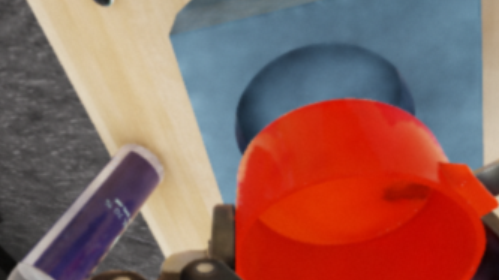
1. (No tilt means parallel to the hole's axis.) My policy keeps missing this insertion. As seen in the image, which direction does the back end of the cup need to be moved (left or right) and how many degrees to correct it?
Right, 3 degrees

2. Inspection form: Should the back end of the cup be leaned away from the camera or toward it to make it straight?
The back end should be leaned 7° toward the camera.
